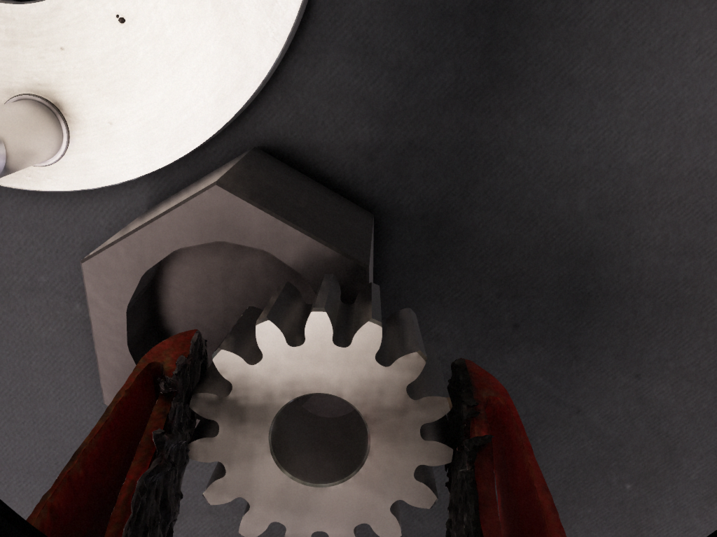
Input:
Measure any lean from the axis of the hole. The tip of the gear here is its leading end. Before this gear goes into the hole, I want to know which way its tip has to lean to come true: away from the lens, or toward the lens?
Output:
Toward the lens

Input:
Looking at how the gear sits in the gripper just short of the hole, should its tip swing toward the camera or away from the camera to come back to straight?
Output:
Its tip should swing 9° toward the camera.

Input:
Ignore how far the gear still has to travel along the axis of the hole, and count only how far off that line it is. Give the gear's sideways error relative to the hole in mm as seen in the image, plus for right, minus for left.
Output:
+22.0 mm
